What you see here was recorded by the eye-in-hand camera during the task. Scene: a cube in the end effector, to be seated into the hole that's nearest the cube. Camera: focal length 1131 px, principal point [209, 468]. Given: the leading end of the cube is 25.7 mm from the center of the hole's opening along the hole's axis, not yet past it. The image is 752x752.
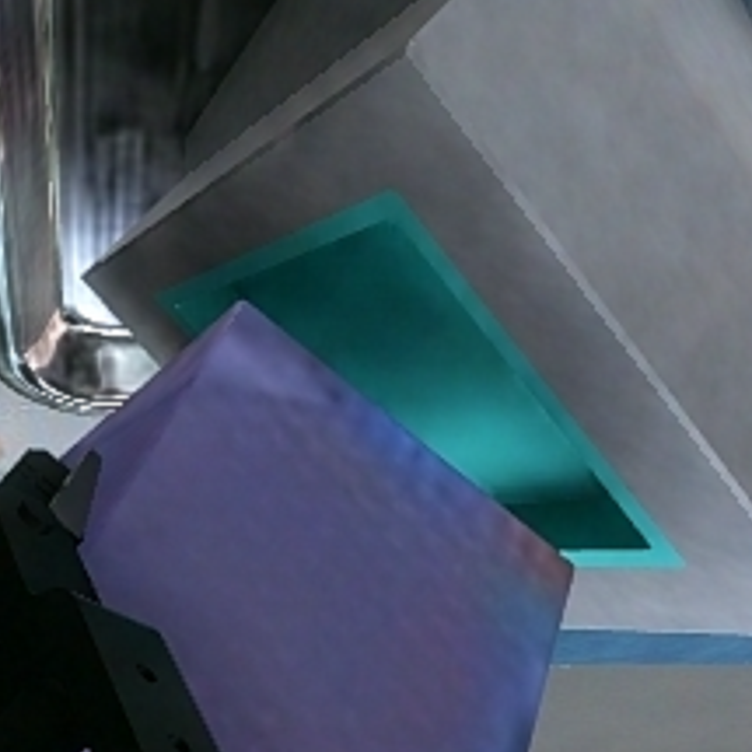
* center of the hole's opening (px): [388, 415]
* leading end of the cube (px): [285, 512]
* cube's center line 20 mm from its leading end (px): [244, 599]
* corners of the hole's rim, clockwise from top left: [175, 307], [379, 199], [654, 549], [395, 561]
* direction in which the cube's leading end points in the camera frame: [0.38, -0.69, 0.61]
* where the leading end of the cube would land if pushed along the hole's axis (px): [367, 414]
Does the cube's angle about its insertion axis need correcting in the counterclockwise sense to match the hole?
No.
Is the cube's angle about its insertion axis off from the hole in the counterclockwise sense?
Yes.
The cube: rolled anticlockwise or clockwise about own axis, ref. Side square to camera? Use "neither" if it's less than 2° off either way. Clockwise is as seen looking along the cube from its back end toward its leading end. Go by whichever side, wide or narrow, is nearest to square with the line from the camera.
clockwise
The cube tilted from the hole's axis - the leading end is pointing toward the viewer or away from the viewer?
away
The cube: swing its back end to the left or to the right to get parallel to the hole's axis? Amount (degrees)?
left, 11.5°
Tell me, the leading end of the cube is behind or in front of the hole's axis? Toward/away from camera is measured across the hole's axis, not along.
behind
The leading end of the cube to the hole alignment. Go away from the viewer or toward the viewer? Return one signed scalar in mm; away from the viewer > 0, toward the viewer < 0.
-4.5
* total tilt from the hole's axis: 18.3°
